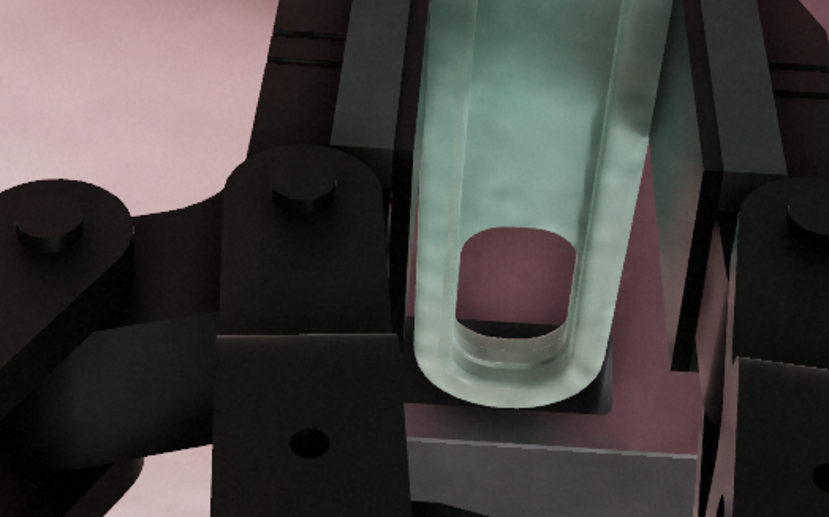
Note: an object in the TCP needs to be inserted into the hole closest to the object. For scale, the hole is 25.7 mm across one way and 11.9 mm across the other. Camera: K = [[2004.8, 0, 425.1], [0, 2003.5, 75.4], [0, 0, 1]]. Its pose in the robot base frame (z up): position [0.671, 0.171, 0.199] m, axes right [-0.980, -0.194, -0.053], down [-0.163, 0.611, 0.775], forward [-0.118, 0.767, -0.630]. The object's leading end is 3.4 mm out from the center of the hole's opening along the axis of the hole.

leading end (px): [503, 384]
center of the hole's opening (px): [503, 364]
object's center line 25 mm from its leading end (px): [519, 241]
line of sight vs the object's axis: 37.4°
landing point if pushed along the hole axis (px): [501, 399]
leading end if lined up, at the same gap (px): [505, 349]
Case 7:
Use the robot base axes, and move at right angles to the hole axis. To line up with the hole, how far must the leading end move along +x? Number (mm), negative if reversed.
0
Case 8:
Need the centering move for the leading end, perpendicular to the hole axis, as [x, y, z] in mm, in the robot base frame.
[-0.2, 0.0, -4.7]
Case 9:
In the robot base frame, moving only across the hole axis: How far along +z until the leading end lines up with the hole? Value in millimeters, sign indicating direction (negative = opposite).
-5
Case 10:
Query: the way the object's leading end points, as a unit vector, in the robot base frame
[-0.16, 0.98, 0.12]
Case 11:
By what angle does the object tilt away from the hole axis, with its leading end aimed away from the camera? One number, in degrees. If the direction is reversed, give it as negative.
-6.8
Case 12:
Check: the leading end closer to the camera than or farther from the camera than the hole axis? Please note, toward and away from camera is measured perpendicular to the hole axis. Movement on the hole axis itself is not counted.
closer
